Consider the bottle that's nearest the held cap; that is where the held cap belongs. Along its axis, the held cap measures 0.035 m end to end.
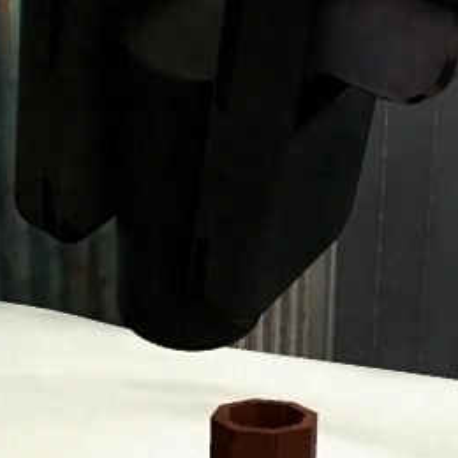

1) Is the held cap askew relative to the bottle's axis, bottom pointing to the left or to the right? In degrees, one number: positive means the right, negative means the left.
-3

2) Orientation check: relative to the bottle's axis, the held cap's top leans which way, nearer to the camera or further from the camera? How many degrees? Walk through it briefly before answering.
If it were straight, the held cap would be seen about 76° from end-on
It's seen about 47° from end-on
Its top leans 76 - 47 = 29° nearer to the camera, so its bottom points further from the camera
Answer: Nearer, 29 deg

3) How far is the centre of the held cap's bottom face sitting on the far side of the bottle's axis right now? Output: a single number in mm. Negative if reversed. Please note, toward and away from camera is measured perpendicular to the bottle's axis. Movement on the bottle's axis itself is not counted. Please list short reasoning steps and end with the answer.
Bottom at (189, 301), bottle at (264, 415)
Gap along the axis ≈ 13.4 mm
Pushed straight on, it lands at (188, 412)
Its miss has a component of 1.6 px further from the camera
Scale that way ≈ 2.75 px/mm
Offset = 1.6 / 2.75 = 0.6 mm
Answer: 0.6
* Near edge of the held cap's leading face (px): (184, 353)
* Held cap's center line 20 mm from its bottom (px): (198, 158)
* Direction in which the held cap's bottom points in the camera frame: [-0.10, 0.70, 0.71]
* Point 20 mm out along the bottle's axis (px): (268, 246)
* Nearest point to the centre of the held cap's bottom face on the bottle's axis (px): (267, 303)
